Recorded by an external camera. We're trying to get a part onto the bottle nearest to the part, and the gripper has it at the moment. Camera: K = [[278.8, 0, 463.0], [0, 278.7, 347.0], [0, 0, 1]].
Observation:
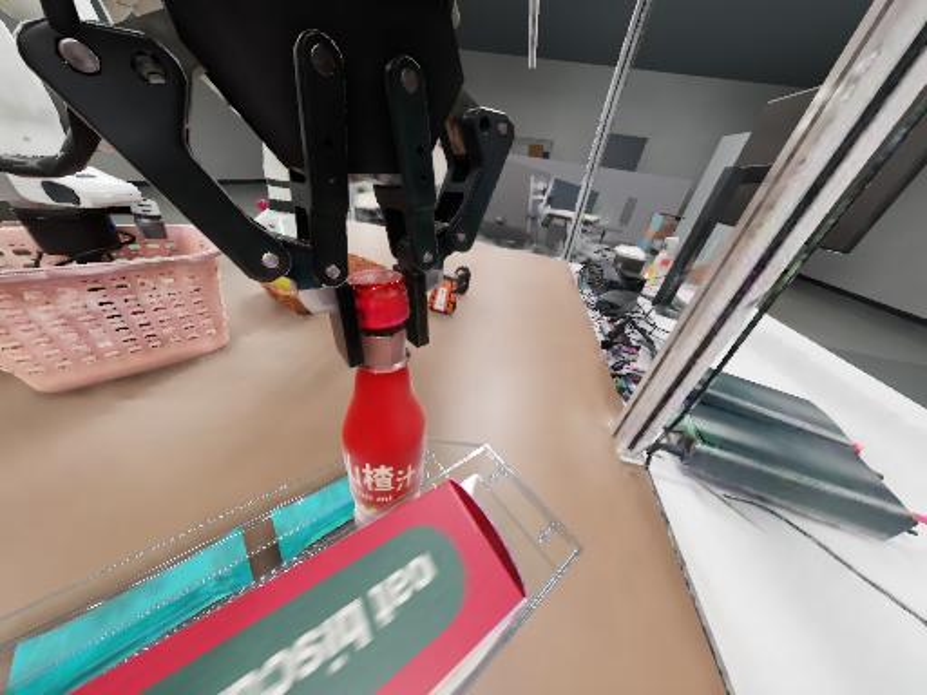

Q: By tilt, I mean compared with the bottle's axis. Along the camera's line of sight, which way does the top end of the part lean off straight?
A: Away from the camera
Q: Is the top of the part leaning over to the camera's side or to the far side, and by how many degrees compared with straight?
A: To the far side, 3 degrees.
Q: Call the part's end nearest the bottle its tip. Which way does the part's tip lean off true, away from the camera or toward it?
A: Toward
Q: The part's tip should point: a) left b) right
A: a
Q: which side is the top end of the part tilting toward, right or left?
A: left
